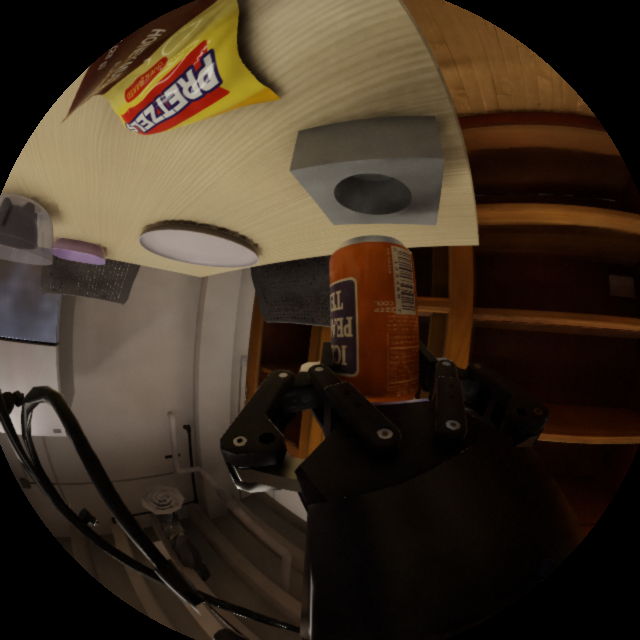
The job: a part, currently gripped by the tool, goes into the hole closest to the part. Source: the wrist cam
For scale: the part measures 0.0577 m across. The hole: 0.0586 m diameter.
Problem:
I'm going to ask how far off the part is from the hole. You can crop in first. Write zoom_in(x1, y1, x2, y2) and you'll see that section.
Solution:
zoom_in(230, 110, 600, 480)
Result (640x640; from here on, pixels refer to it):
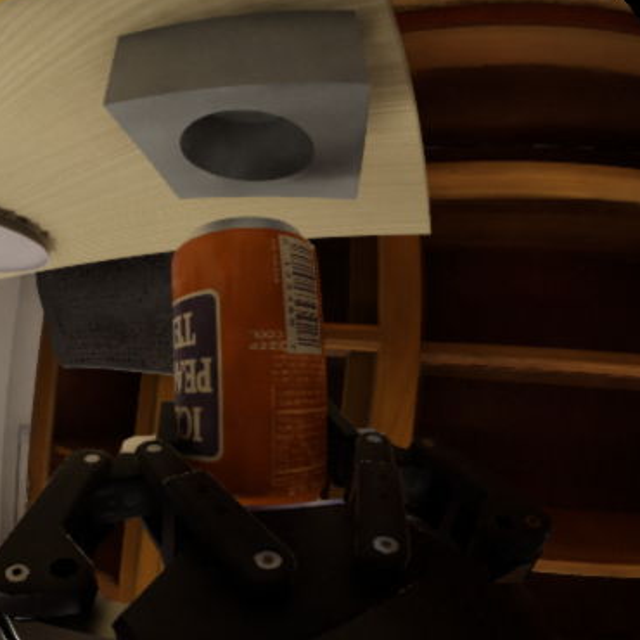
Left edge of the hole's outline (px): [180, 147]
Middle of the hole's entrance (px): [247, 150]
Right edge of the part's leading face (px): [300, 238]
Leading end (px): [242, 239]
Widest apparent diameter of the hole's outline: 135 px
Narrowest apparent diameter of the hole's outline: 70 px
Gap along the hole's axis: 42 mm
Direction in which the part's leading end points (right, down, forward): [-0.01, -1.00, 0.08]
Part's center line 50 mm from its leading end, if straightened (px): [232, 363]
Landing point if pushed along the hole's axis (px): [246, 151]
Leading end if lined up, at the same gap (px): [243, 238]

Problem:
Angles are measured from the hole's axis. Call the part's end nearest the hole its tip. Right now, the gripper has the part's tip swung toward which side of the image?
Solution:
Left

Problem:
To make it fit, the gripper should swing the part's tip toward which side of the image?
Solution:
Right
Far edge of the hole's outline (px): [246, 180]
